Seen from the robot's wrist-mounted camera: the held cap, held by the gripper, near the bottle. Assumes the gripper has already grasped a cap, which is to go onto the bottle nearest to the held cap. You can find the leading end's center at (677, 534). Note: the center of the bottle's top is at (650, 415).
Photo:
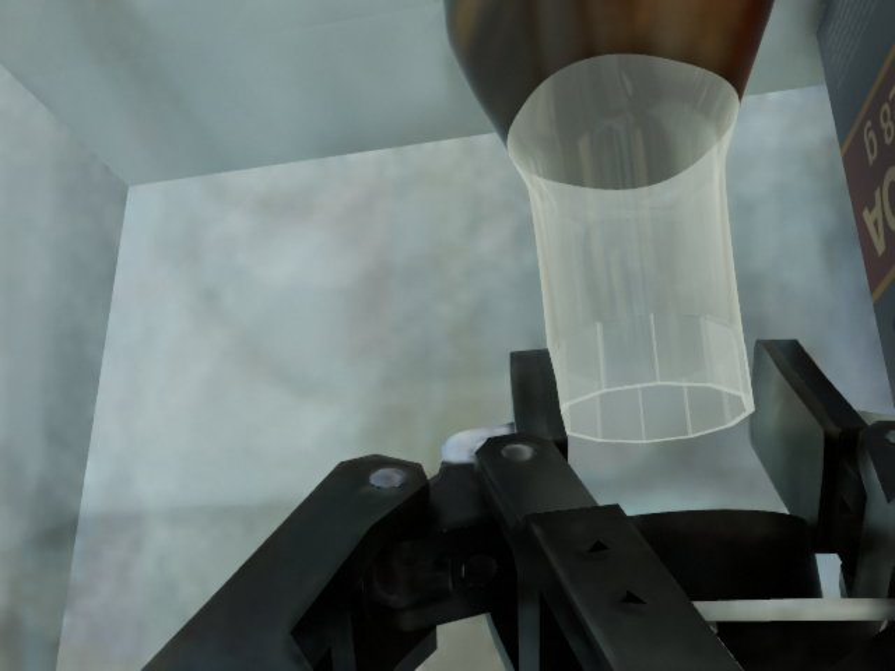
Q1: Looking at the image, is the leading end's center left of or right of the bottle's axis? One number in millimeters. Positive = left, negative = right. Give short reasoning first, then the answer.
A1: Leading end at (677, 534), bottle at (650, 415)
Gap along the axis ≈ 21.4 mm
Pushed straight on, it lands at (664, 410)
Its miss has a component of 14.8 px right
Scale that way ≈ 5.85 px/mm
Offset = 14.8 / 5.85 = 2.5 mm
Final answer: -2.5
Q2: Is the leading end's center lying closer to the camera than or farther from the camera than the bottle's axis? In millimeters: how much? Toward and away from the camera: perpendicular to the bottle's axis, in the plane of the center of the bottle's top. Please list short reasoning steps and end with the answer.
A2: Leading end at (677, 534), bottle at (650, 415)
Gap along the axis ≈ 21.4 mm
Pushed straight on, it lands at (664, 410)
Its miss has a component of 4.5 px closer to the camera
Scale that way ≈ 1.67 px/mm
Offset = 4.5 / 1.67 = 2.7 mm
Final answer: 2.7 mm closer
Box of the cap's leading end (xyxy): [554, 509, 808, 553]
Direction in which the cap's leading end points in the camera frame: [-0.02, -0.93, 0.38]
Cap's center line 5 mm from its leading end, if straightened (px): (681, 565)
